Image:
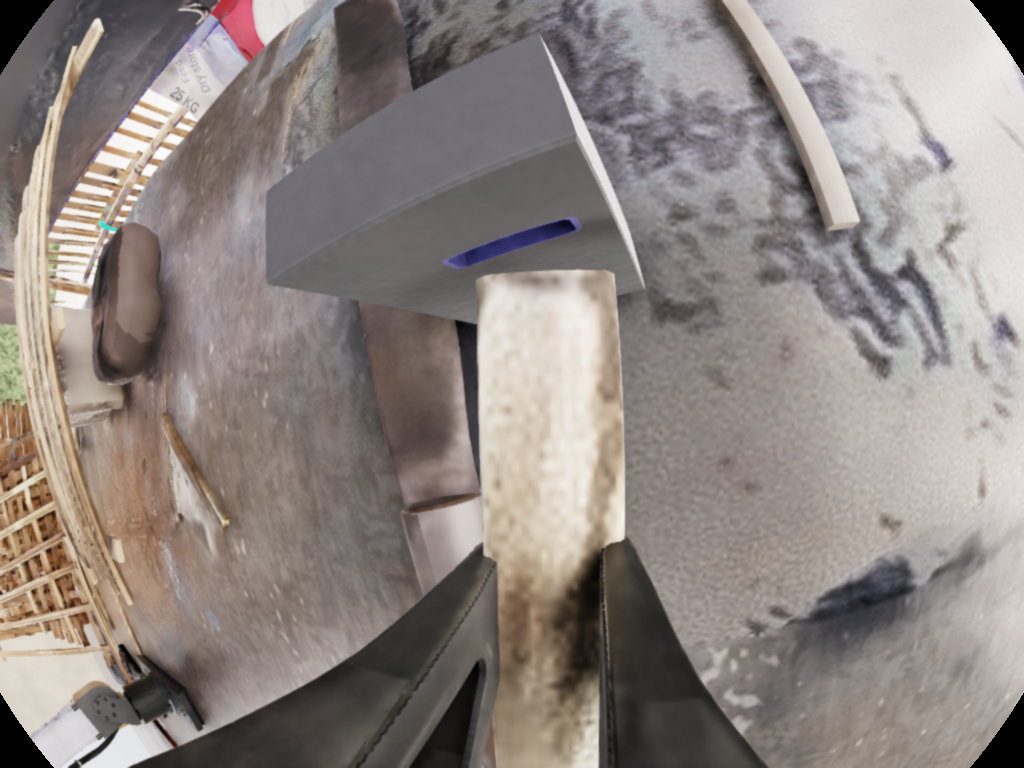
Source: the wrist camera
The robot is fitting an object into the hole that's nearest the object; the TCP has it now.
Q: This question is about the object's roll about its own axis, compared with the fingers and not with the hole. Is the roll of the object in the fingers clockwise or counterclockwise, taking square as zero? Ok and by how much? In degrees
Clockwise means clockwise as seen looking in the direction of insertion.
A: 7 degrees clockwise
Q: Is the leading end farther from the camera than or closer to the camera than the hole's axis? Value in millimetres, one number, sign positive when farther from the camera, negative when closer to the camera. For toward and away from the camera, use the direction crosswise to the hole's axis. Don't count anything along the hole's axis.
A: -3
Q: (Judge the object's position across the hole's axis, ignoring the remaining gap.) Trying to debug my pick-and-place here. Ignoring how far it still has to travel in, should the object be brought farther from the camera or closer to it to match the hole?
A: Farther
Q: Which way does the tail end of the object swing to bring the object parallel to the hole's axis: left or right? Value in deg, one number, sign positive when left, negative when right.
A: -9
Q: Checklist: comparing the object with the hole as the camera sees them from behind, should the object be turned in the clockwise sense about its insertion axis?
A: No
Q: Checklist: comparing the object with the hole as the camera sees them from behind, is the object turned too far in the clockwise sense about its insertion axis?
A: Yes
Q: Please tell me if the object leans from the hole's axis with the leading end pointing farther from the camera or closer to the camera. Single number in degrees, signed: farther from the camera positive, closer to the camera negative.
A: 3
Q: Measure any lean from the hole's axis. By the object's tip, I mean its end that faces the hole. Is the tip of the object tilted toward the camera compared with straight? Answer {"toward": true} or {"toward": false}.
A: {"toward": false}
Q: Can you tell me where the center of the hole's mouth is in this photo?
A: (510, 243)
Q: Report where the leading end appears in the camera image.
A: (545, 277)
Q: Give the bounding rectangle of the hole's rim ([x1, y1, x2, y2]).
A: [448, 219, 575, 266]
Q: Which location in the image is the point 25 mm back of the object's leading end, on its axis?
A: (551, 433)
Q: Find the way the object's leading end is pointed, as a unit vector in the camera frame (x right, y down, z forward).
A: [-0.03, -1.00, 0.08]
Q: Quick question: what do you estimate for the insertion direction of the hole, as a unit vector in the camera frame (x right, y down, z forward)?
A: [-0.19, -0.98, 0.05]
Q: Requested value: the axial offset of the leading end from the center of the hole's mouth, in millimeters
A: 8
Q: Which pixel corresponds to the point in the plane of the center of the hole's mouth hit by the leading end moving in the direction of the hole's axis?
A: (535, 232)
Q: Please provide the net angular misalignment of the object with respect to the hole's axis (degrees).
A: 10
